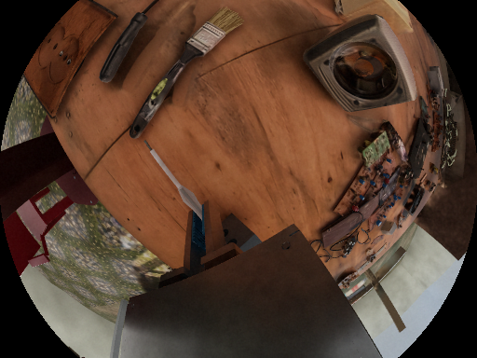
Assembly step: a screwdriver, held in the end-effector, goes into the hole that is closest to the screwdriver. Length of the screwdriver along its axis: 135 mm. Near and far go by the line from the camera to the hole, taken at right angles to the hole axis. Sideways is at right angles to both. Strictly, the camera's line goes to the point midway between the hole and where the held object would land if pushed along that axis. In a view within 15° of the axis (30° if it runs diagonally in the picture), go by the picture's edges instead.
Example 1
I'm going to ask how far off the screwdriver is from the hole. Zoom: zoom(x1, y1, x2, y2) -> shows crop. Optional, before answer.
zoom(180, 190, 280, 290)
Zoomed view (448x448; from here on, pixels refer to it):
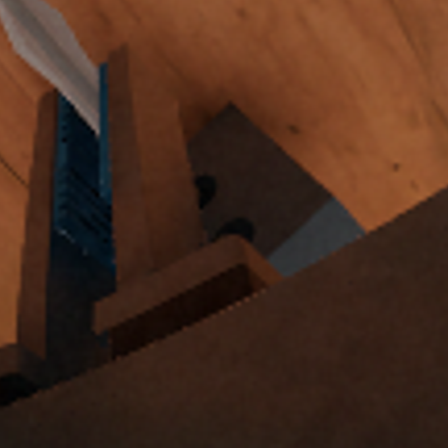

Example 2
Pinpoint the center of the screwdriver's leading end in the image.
(187, 201)

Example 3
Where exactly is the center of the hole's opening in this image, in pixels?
(197, 193)

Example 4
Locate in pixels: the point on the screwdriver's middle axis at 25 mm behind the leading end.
(132, 141)

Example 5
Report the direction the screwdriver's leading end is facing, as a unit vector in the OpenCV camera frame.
[0.51, 0.77, 0.39]

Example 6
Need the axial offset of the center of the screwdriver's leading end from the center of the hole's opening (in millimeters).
2.7 mm

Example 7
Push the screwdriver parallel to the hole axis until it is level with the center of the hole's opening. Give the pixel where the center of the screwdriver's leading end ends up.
(193, 207)

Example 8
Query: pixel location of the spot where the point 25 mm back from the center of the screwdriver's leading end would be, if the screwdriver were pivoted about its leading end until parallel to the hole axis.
(129, 144)

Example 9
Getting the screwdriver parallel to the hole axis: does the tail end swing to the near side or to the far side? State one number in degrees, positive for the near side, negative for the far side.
1

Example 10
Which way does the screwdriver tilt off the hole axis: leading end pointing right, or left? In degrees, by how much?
left, 2 degrees
